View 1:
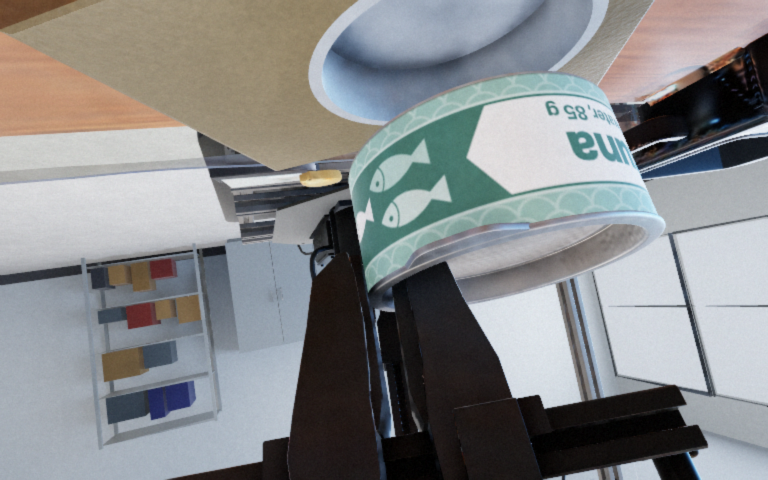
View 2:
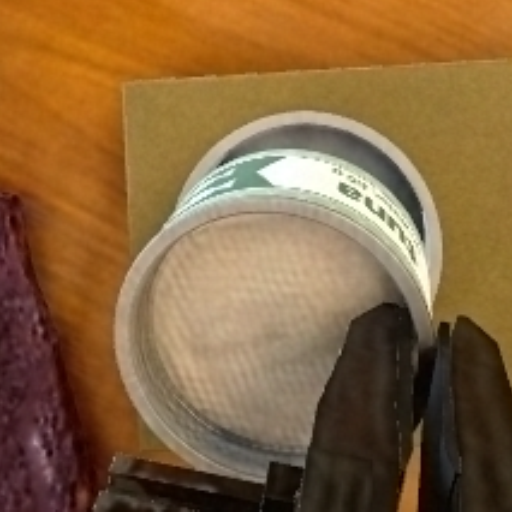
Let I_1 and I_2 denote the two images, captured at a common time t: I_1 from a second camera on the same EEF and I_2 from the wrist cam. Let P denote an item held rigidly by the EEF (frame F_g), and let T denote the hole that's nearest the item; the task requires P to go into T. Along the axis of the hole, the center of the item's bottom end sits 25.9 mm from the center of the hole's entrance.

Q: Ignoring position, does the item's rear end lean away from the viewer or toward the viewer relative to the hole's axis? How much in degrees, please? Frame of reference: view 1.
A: toward, 12°
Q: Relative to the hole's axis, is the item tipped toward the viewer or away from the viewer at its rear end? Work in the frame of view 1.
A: toward
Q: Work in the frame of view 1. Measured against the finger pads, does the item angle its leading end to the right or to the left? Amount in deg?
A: left, 1°
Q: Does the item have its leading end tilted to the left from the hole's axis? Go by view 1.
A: yes
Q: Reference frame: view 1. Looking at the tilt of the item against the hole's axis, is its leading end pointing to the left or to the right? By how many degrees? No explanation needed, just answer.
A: left, 4°
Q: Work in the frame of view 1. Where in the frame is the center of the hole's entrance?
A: [450, 65]
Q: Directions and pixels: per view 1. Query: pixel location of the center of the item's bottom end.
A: [470, 158]
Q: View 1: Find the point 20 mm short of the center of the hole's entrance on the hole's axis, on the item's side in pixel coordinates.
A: [464, 137]
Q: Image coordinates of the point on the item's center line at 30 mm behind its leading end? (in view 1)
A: [504, 269]
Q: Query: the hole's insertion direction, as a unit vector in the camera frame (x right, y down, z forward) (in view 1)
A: [-0.17, -0.98, 0.11]
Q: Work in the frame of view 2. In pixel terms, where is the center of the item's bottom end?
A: [293, 275]
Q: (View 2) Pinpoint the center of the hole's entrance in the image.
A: [304, 249]
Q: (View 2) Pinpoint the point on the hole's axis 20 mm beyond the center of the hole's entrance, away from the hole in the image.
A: [297, 269]
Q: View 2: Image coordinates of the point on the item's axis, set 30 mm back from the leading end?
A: [272, 348]
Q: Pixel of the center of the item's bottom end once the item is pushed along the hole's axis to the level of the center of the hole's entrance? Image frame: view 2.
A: [302, 248]
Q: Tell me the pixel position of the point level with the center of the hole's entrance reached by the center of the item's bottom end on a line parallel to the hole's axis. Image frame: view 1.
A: [451, 65]
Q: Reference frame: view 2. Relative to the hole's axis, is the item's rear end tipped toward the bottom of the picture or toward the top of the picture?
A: down
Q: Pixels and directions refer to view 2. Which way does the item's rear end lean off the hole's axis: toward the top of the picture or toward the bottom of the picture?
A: down
